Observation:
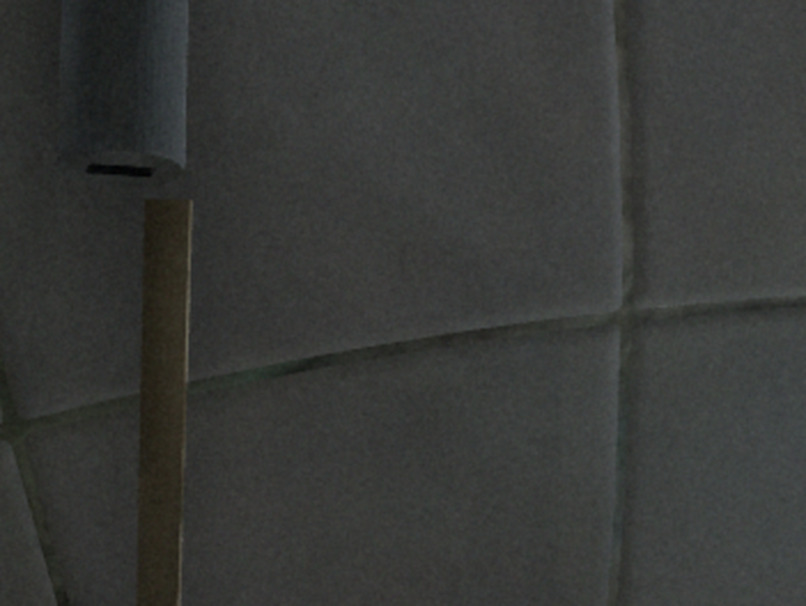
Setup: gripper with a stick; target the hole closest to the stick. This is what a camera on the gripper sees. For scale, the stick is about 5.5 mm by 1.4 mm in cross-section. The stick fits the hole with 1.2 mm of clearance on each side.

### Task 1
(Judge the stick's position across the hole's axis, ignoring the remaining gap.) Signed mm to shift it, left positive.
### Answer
5.6 mm
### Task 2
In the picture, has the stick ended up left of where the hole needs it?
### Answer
No
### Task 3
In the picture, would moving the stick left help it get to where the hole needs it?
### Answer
Yes
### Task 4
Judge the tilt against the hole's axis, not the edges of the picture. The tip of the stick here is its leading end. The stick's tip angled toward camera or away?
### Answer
toward
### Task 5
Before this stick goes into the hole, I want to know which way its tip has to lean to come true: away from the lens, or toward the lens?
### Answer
Away from the lens
